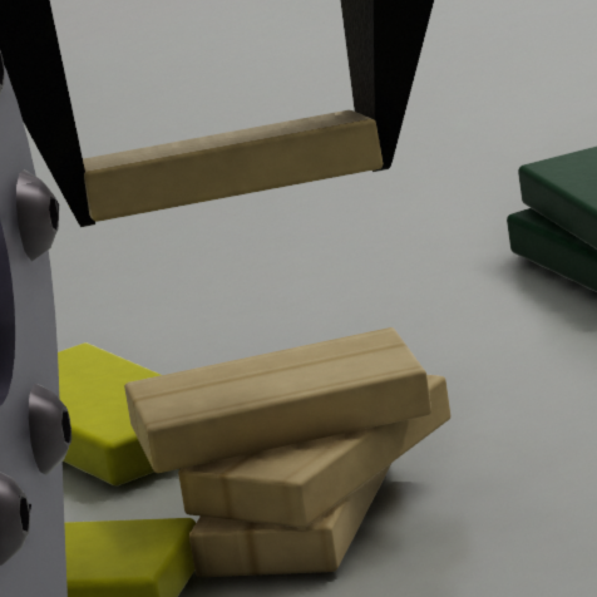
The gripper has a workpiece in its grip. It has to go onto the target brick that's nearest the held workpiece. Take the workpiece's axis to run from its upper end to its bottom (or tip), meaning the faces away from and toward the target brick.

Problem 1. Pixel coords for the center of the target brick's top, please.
[273, 376]
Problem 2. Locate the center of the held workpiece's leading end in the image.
[230, 189]
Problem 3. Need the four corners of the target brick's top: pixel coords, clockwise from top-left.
[121, 381], [394, 324], [428, 370], [146, 430]
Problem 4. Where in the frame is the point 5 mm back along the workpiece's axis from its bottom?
[224, 153]
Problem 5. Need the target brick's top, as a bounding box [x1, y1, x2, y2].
[121, 324, 428, 430]
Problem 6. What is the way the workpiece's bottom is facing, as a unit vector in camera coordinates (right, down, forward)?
[0.16, 0.98, 0.13]
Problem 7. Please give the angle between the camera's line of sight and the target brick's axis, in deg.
70
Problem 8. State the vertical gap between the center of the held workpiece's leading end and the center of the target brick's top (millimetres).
30.2
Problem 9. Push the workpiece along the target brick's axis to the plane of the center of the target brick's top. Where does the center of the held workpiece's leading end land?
[262, 393]
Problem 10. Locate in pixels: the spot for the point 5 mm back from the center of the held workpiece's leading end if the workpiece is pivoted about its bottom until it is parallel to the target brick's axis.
[225, 154]
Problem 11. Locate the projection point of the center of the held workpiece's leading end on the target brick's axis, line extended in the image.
[241, 173]
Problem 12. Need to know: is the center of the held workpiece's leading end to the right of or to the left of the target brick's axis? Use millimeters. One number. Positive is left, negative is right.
1.8
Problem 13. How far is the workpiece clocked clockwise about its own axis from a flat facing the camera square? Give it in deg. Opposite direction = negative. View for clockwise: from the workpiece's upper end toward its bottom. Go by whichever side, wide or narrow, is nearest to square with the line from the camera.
-6
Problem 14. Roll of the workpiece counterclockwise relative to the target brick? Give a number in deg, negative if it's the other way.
-2
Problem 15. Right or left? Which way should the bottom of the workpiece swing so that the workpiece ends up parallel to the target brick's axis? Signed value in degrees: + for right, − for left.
-1
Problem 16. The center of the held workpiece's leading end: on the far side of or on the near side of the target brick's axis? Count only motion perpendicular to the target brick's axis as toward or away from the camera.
near side
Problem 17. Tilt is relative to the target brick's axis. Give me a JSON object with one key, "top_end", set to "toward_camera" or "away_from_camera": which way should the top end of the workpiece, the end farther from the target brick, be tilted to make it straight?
{"top_end": "toward_camera"}
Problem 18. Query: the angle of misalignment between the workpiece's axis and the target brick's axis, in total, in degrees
12
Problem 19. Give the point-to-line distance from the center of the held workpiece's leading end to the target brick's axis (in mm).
6.6
